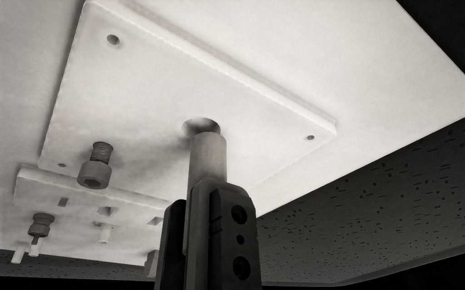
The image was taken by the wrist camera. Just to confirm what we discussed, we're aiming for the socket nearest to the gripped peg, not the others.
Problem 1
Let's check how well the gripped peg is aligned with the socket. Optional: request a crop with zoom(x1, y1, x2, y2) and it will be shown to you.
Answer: zoom(160, 100, 260, 200)
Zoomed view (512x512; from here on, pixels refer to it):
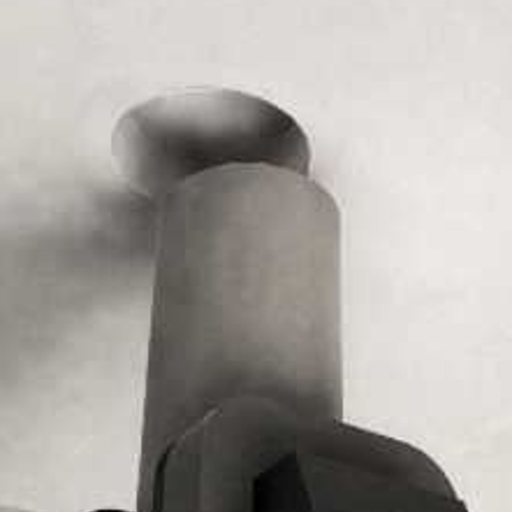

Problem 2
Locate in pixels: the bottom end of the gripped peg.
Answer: [250, 215]

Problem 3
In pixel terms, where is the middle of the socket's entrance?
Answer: [210, 154]

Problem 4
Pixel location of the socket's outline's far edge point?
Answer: [208, 212]

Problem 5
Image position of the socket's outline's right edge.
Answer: [308, 159]

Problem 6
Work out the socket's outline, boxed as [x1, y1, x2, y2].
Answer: [110, 89, 308, 212]

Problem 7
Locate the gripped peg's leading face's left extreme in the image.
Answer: [159, 211]

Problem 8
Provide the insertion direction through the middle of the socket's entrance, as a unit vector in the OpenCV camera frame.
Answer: [-0.02, -0.81, 0.58]

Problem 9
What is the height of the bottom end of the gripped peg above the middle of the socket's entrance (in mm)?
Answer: 3

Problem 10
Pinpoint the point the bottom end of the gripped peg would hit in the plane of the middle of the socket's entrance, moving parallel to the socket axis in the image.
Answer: [251, 190]

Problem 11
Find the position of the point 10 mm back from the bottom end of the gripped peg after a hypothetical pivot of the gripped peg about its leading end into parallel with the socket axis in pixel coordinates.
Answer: [246, 310]

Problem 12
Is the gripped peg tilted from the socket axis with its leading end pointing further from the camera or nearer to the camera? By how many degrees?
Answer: 0 deg

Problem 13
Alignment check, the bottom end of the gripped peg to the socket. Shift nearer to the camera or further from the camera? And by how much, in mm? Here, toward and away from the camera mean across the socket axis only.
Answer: 5 mm nearer

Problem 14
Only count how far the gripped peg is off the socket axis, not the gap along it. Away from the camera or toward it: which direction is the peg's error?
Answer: Away from the camera.
